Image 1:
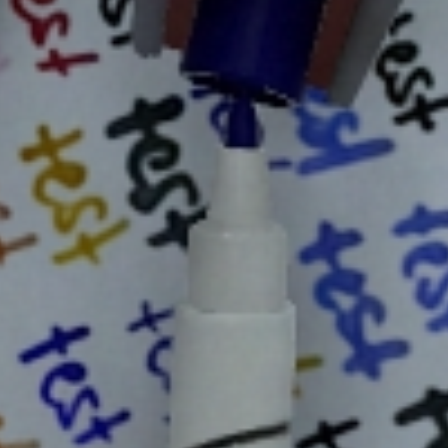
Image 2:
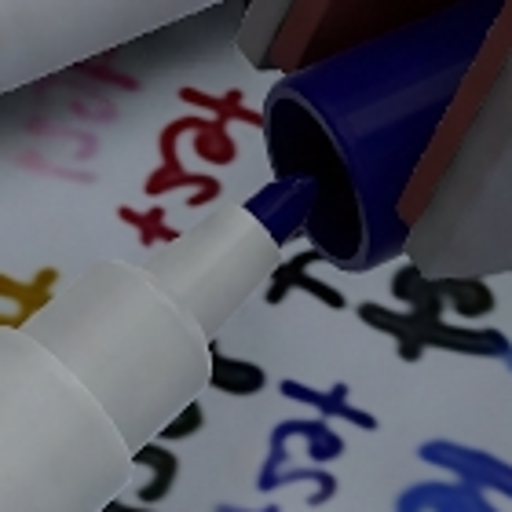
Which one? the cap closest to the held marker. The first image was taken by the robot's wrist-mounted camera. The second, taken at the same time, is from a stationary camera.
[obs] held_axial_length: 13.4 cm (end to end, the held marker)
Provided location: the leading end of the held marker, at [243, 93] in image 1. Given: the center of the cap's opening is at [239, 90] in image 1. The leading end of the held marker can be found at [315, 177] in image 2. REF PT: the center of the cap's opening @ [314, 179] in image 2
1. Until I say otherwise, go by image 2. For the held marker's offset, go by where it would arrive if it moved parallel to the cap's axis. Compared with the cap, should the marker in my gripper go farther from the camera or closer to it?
It should go farther from the camera.

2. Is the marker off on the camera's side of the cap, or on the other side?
the camera's side

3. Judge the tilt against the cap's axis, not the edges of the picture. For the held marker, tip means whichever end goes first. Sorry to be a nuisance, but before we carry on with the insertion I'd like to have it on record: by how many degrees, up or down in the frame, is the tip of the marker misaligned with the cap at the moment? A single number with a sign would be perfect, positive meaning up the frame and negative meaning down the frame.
+16.9°

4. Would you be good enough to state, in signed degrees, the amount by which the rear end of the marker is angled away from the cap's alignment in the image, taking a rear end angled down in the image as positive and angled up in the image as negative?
+16.9°
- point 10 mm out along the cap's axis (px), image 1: [218, 167]
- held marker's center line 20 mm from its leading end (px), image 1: [237, 251]
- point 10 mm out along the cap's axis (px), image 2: [203, 228]
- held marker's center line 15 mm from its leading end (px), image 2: [176, 302]
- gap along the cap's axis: 0.3 mm
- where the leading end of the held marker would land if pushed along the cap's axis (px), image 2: [319, 176]
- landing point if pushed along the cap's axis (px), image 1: [244, 90]

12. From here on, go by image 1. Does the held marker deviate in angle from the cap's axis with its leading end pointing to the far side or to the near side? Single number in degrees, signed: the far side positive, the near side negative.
-11.1

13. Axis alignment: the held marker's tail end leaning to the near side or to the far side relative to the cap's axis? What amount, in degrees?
11.1° to the far side
